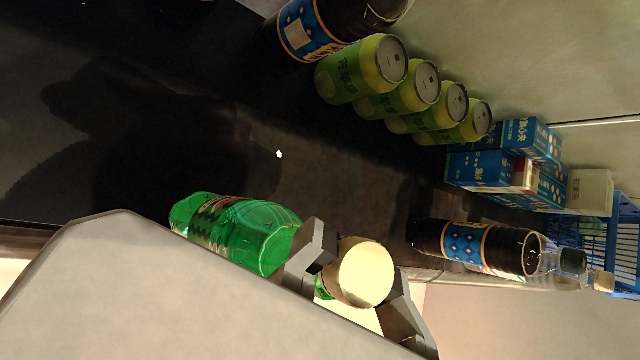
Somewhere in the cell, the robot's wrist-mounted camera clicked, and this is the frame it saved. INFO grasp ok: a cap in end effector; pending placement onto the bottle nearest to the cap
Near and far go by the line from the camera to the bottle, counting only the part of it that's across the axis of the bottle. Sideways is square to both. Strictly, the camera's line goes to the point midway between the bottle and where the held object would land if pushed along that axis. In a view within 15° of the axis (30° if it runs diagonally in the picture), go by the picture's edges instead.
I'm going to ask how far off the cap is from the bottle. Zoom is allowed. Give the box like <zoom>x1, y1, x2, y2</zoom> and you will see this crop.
<zoom>260, 220, 390, 350</zoom>
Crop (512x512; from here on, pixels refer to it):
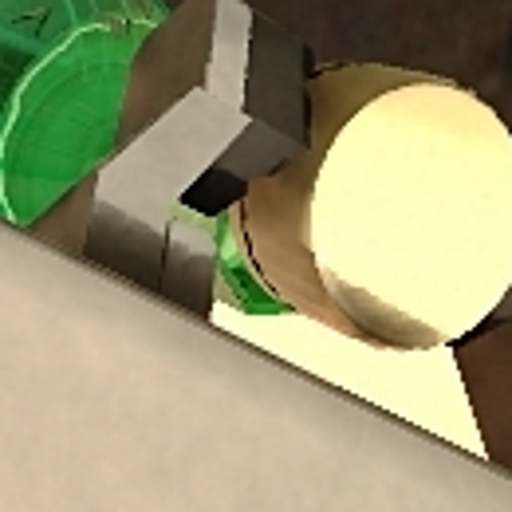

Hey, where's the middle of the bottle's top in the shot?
(292, 218)

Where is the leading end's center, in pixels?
(340, 187)

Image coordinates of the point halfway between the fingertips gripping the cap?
(361, 113)

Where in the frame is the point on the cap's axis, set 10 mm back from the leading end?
(383, 200)

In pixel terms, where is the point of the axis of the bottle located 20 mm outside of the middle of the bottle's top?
(405, 262)

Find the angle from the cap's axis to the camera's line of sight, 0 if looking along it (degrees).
31

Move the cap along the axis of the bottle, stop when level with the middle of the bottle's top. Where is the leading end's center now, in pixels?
(309, 176)

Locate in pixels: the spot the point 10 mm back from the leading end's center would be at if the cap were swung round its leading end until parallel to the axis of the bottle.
(398, 207)

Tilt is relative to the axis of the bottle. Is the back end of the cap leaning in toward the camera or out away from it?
toward

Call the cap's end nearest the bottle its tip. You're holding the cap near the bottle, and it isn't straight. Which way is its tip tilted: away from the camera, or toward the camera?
away

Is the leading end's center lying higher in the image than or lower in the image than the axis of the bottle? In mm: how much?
5.5 mm higher
